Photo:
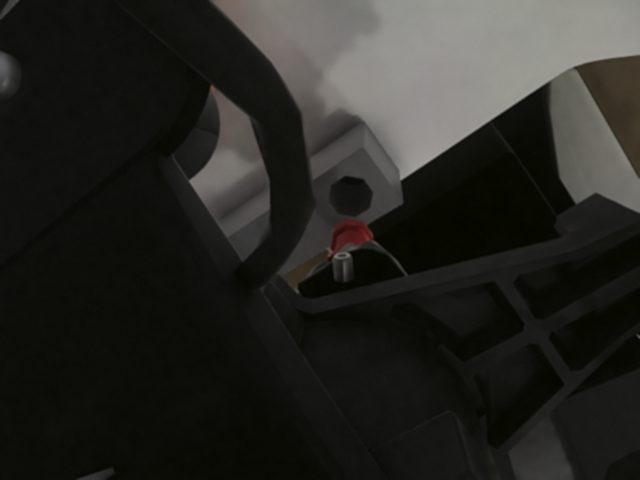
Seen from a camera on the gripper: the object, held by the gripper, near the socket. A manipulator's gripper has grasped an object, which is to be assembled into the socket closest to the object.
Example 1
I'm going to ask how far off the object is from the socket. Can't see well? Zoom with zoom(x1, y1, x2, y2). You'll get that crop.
zoom(280, 150, 420, 290)
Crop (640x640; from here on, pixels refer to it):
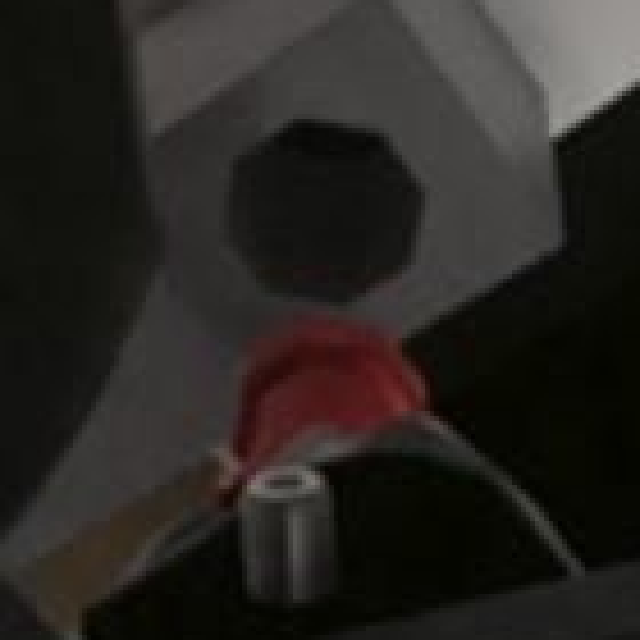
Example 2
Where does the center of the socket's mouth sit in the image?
[322, 214]
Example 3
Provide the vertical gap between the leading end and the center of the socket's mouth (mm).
20
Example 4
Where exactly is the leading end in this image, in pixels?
[328, 402]
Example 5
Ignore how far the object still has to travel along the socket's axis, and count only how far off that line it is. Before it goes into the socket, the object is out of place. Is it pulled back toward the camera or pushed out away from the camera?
Pushed out
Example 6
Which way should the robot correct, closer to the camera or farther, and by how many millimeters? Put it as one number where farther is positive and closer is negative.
-12 mm
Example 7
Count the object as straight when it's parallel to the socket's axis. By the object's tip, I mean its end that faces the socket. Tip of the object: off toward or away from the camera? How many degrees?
Away, 11°
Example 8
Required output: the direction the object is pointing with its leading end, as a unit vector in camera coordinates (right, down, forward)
[0.09, -0.33, 0.94]
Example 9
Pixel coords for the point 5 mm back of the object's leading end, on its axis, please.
[327, 418]
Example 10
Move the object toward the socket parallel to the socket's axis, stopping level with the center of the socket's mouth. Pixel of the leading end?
[335, 312]
